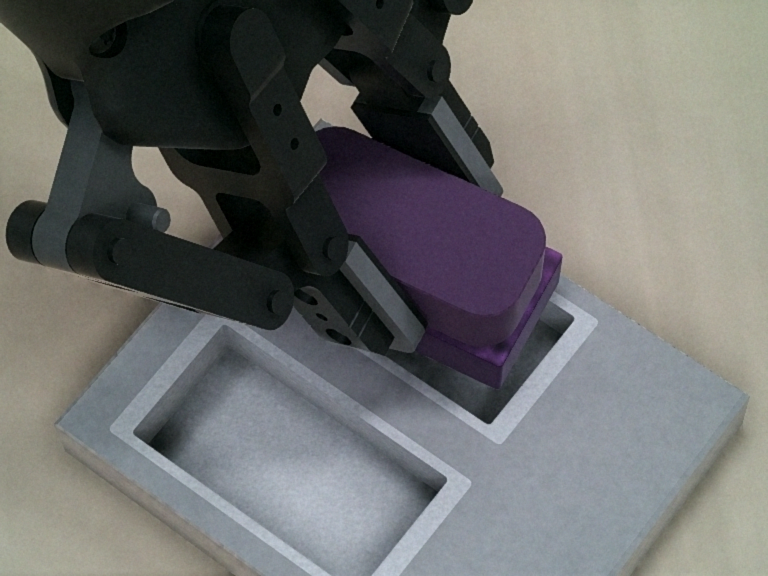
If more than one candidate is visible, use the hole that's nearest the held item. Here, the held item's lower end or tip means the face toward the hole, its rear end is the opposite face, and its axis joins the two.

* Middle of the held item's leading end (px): x=408, y=279
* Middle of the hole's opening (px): x=419, y=296
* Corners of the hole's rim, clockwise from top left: x=353, y=172, x=576, y=317, x=489, y=427, x=265, y=275
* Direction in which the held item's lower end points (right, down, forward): [0.01, 0.41, 0.91]
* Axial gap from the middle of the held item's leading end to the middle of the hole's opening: 2.6 mm
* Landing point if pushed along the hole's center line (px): x=409, y=284
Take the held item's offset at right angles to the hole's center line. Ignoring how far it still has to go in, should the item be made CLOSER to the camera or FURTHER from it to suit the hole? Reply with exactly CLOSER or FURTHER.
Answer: CLOSER
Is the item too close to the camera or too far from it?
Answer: Too far
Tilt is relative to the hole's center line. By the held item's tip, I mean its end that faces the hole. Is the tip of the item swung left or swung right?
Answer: It's swung left.
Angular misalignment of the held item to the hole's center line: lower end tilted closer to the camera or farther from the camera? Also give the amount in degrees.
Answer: Farther, 1.8°
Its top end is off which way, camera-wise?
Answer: Toward the camera.
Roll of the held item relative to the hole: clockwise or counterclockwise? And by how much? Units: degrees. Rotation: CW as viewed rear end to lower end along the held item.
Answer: Counterclockwise, 9.5°
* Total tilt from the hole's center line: 2.3°
